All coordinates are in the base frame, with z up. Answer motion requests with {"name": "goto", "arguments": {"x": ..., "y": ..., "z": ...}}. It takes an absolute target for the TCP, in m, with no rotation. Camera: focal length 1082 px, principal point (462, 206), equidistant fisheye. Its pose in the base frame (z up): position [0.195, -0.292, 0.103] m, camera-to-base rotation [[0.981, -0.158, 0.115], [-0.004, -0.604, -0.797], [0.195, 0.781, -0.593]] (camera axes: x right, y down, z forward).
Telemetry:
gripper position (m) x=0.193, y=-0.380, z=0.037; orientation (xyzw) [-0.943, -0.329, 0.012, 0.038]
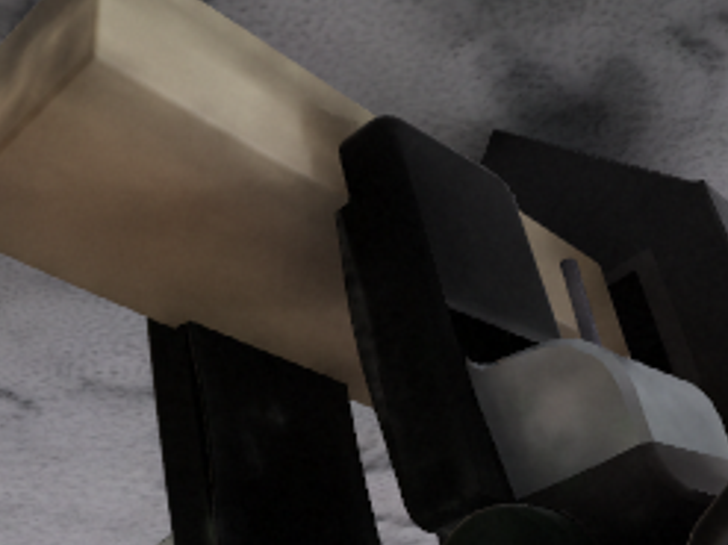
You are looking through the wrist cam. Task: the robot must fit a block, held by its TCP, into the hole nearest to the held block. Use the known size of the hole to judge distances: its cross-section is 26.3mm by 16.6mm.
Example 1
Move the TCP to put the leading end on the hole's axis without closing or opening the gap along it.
{"name": "goto", "arguments": {"x": 0.195, "y": -0.379, "z": 0.039}}
